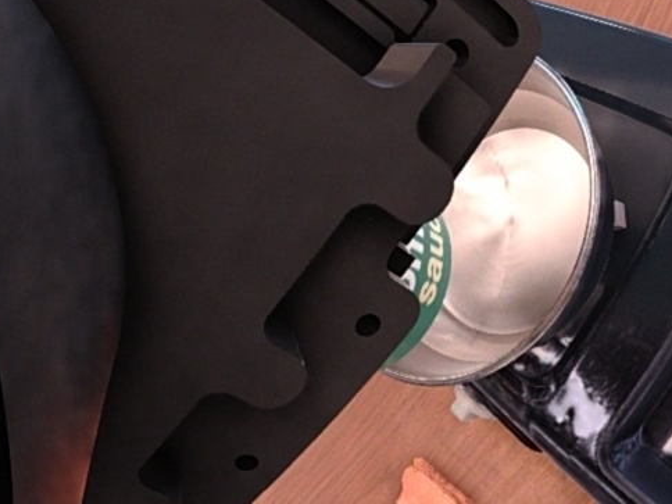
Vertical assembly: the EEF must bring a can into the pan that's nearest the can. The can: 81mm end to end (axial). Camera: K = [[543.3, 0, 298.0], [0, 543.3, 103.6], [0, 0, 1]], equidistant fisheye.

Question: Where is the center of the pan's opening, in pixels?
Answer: (431,204)

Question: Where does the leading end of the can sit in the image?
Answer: (365,278)

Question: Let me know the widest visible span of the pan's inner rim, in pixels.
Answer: 337 px

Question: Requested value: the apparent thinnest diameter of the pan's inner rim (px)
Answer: 258 px

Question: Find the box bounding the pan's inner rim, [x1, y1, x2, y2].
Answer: [320, 47, 588, 376]

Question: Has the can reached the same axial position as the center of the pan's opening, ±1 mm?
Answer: No

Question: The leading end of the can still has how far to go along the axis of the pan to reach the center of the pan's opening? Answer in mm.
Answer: 14.3 mm

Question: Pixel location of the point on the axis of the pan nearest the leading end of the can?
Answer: (403,195)

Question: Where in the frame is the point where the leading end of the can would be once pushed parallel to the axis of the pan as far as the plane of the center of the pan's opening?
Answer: (395,283)

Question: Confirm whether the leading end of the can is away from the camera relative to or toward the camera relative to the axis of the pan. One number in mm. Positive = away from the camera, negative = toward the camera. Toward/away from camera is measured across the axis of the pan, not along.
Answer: 7.0

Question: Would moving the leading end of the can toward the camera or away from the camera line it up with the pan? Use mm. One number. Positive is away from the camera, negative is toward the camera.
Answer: -7.0

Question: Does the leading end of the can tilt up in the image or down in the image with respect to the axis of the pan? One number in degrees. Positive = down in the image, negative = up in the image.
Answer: 11

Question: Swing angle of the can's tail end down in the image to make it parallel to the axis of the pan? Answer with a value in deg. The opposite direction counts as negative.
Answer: 11

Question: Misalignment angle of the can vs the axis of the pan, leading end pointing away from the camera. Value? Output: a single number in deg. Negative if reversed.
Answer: 1
